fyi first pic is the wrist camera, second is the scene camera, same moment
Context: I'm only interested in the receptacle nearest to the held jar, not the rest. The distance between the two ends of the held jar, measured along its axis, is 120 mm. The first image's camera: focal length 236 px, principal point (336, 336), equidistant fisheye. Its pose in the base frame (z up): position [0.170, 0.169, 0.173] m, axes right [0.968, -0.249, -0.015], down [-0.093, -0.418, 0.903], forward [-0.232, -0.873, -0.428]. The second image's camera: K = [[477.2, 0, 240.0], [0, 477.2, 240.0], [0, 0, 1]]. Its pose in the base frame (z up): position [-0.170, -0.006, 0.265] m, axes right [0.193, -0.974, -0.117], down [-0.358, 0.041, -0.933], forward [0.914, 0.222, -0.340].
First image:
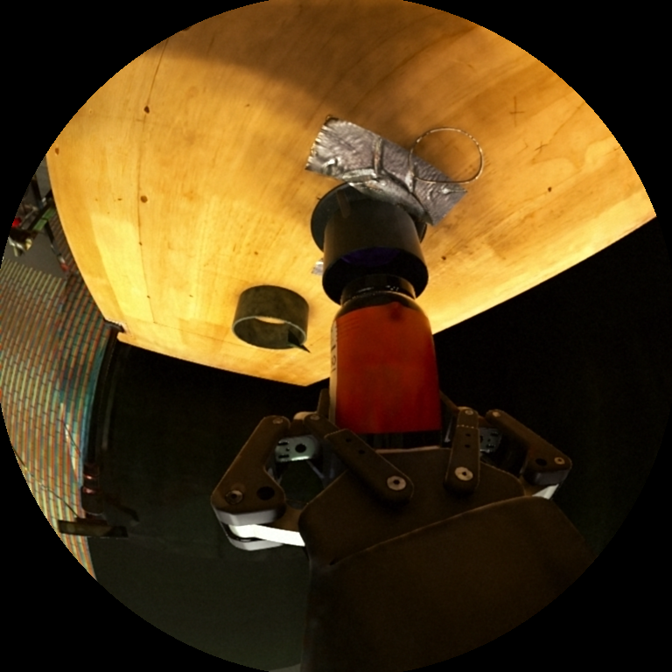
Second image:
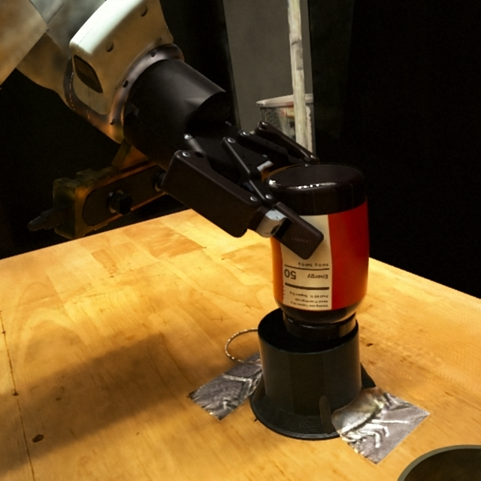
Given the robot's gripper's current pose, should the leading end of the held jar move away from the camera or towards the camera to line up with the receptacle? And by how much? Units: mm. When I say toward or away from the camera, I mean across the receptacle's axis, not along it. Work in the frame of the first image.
9.8 mm towards

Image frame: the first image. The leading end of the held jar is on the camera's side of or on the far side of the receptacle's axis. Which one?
far side

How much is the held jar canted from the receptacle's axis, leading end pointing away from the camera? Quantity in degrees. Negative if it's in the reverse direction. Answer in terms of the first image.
-1

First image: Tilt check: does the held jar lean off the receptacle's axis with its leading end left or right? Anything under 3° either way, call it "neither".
neither
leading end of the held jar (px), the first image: (377, 296)
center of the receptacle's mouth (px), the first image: (375, 285)
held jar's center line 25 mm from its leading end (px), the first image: (380, 325)
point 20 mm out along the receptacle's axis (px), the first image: (377, 307)
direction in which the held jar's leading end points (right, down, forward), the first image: [0.02, -0.91, 0.41]
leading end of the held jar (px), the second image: (319, 320)
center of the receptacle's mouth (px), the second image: (307, 325)
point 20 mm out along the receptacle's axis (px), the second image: (305, 302)
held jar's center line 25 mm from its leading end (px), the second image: (317, 292)
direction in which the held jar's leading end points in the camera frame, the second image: [0.10, 0.93, 0.35]
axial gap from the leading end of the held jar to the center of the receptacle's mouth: 3.9 mm
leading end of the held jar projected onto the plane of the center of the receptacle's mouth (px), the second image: (319, 325)
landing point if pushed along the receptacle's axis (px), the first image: (377, 292)

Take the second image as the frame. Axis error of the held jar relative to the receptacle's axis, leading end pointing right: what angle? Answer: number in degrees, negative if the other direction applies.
-1
